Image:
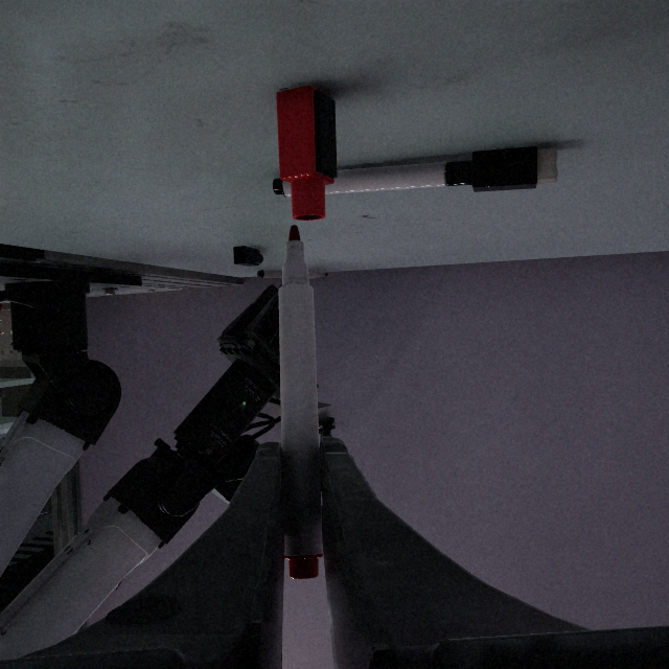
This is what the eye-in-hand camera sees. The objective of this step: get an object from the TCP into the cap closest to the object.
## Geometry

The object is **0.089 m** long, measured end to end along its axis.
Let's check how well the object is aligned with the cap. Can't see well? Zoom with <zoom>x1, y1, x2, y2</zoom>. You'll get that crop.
<zoom>210, 190, 370, 350</zoom>
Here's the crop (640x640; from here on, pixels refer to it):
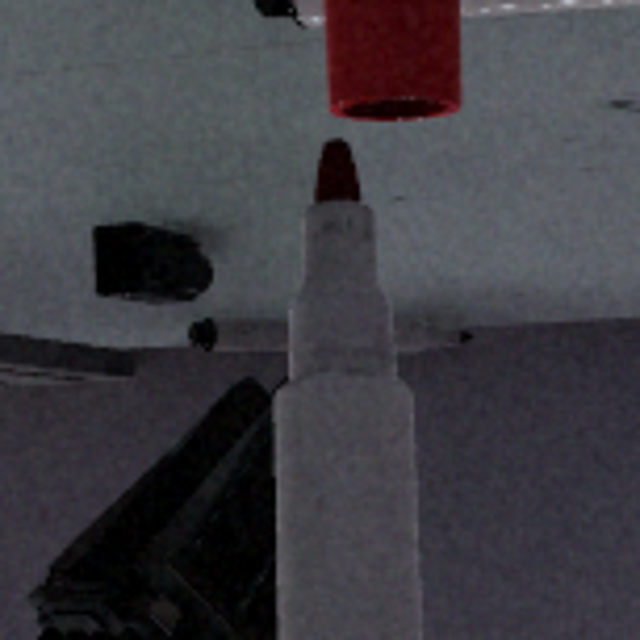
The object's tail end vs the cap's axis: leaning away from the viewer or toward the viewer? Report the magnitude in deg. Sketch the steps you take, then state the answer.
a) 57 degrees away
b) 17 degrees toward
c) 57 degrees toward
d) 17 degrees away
If it were straight, the object would be seen about 81° from end-on
It's seen about 64° from end-on
Its tail end leans 81 - 64 = 17° toward the viewer, so its leading end points away from the viewer
Answer: b
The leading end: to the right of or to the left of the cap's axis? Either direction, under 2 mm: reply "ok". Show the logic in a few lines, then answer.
Leading end at (336, 142), cap at (395, 109)
Gap along the axis ≈ 2.4 mm
Pushed straight in, it lands at (334, 106)
Its miss has a component of 60.7 px to the left
Scale that way ≈ 14.69 px/mm
Offset = 60.7 / 14.69 = 4.1 mm
Answer: Left
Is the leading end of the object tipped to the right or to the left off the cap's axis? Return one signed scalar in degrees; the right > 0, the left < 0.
0
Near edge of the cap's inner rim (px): (396, 100)
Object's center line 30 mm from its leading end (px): (349, 568)
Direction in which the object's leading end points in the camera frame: [-0.05, -0.96, 0.27]
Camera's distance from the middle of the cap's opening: 17.1 cm
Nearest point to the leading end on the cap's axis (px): (397, 145)
